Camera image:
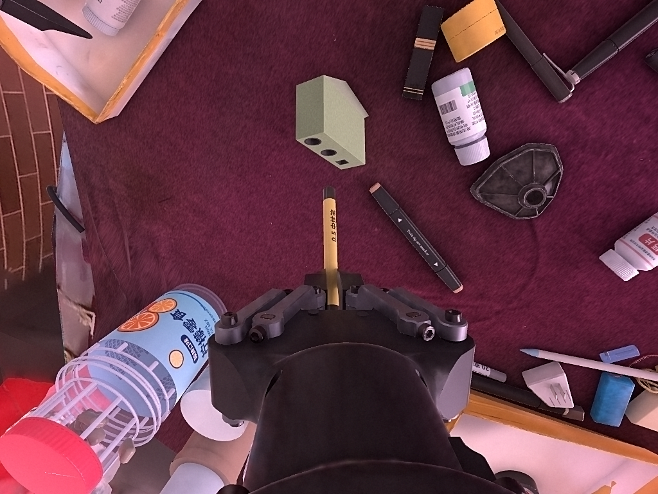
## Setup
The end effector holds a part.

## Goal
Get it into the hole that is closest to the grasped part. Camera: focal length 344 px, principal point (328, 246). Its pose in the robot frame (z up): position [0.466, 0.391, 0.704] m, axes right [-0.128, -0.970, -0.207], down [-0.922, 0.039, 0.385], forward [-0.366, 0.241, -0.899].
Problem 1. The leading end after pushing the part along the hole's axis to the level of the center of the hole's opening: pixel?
(328, 149)
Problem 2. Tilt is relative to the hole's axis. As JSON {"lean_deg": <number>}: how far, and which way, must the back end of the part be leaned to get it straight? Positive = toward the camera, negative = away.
{"lean_deg": -20}
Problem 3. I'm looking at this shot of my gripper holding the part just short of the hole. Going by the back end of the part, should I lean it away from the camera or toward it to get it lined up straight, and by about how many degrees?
Away from the camera, 20°
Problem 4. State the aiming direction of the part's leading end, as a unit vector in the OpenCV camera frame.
[-0.02, -0.88, 0.47]
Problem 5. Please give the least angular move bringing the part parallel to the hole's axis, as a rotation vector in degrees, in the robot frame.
[-3, -19, -5]
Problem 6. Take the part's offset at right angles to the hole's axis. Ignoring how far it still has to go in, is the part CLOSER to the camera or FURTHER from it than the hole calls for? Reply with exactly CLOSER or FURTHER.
CLOSER
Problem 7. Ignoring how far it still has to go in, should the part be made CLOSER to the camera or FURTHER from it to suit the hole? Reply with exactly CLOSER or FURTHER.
FURTHER
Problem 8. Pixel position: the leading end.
(329, 189)
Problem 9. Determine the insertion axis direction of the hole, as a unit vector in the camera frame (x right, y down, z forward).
[0.00, -0.99, 0.14]
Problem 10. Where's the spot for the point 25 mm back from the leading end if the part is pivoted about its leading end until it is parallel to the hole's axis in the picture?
(329, 220)
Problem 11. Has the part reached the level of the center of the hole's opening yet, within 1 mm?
no
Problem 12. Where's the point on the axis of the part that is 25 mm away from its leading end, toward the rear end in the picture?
(329, 216)
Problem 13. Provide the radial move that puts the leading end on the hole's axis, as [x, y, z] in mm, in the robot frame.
[-2.8, 1.6, -4.7]
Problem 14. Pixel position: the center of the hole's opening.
(328, 152)
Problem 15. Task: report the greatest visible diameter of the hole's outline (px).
13
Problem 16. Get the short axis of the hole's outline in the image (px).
5
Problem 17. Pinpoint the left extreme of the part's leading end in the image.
(323, 189)
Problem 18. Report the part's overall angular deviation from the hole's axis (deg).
20
